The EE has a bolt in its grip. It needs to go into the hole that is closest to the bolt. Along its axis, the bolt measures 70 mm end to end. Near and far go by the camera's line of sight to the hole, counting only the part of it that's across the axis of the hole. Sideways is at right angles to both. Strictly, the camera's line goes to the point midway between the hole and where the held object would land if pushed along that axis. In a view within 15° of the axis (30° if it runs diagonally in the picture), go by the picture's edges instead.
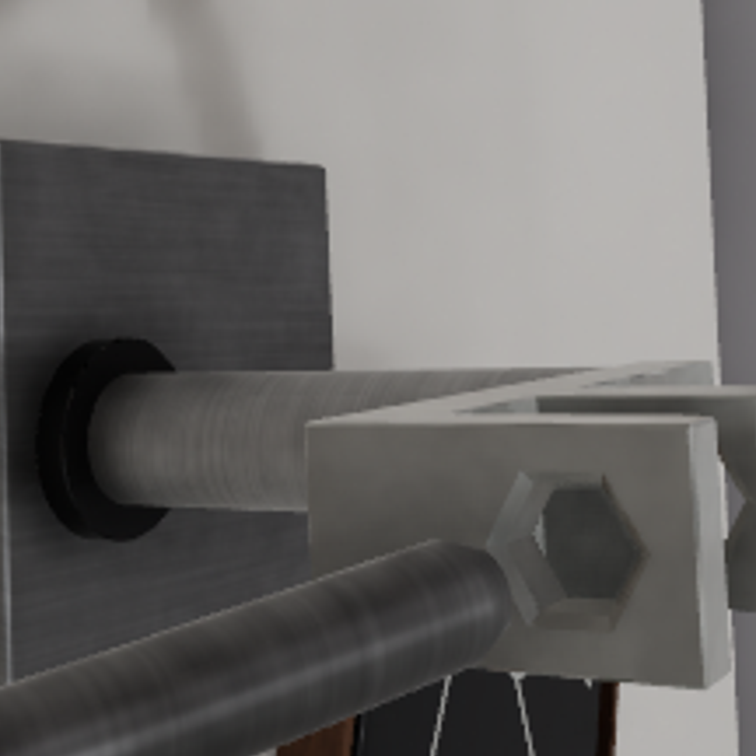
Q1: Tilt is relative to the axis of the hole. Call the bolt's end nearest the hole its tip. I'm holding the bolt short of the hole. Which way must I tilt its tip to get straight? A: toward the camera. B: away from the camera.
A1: B
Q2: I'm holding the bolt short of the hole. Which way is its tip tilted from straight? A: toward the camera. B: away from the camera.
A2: A
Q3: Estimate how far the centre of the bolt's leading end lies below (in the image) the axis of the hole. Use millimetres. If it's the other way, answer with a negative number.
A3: 0
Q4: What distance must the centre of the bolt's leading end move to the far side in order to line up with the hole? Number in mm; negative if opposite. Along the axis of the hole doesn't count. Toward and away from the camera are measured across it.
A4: 0
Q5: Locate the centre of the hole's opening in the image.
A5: [564, 549]
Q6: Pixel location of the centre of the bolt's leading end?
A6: [484, 590]
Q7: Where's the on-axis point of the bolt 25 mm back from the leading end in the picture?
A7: [142, 719]
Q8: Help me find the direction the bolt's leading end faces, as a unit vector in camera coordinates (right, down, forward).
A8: [0.79, -0.10, 0.61]
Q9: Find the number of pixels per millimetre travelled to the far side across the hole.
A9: 12.6
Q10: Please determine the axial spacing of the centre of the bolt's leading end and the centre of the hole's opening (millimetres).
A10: 14 mm
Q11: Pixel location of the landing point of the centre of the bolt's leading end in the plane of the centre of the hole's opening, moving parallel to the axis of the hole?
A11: [568, 553]
